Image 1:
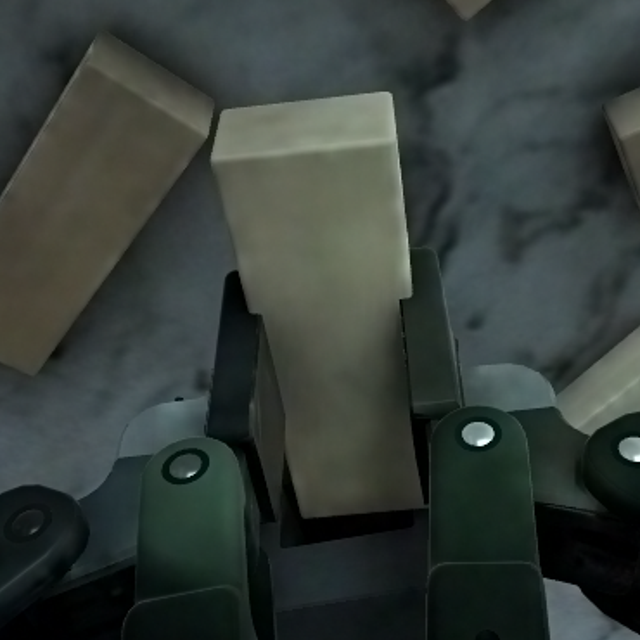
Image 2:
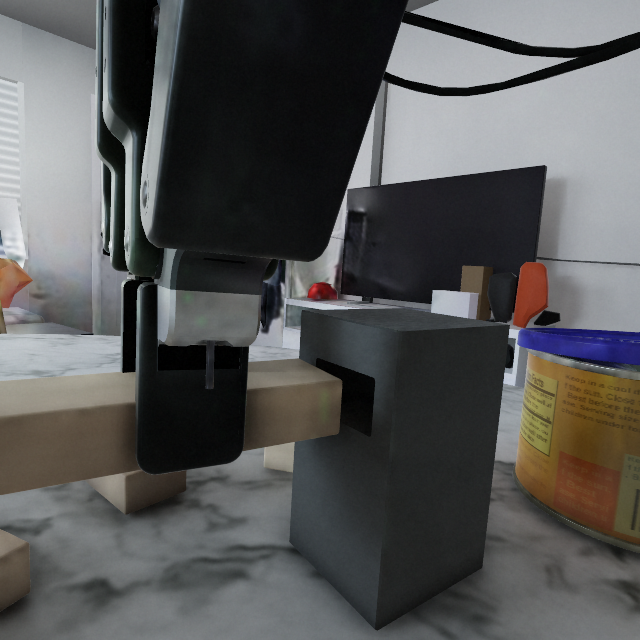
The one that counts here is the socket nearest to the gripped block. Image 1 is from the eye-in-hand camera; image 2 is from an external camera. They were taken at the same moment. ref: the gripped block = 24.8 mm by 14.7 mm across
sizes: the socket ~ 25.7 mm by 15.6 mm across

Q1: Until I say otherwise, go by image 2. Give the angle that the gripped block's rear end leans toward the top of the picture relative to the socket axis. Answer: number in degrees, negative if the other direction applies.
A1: 1.5
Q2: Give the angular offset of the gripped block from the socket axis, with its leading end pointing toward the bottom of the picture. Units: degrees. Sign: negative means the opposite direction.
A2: 1.5
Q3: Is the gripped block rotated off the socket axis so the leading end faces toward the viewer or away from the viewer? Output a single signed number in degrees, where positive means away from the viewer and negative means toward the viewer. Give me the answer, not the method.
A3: -5.6
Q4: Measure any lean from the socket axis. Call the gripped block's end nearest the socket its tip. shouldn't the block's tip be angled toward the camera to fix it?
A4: no
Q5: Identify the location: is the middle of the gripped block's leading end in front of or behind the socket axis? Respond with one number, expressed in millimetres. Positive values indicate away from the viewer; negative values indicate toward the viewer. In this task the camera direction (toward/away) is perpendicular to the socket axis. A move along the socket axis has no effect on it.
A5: 5
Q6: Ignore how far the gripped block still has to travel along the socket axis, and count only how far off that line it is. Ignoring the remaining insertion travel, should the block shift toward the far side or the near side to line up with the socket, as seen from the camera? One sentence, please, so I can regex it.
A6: It should shift toward the near side.
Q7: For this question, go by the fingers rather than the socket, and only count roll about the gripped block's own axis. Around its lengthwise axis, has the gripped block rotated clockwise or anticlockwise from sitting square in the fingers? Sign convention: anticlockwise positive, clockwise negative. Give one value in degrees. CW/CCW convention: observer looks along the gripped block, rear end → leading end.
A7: -1.4
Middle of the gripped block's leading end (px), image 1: (368, 484)
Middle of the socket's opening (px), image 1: (346, 504)
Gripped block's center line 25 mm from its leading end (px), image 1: (350, 388)
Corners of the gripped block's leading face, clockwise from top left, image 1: (304, 461), (430, 449), (436, 509), (301, 521)
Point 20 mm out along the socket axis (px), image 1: (320, 435)
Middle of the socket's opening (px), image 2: (341, 394)
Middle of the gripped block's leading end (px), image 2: (318, 393)
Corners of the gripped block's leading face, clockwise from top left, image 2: (299, 357), (344, 379), (340, 434), (296, 404)
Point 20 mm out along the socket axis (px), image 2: (278, 404)
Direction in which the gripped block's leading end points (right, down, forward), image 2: [0.87, -0.02, 0.50]
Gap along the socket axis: 4 mm
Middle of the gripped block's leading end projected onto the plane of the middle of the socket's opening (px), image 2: (330, 391)
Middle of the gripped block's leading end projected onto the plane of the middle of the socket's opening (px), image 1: (372, 498)
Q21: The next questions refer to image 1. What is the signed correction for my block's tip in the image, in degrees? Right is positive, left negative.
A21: 5.7°
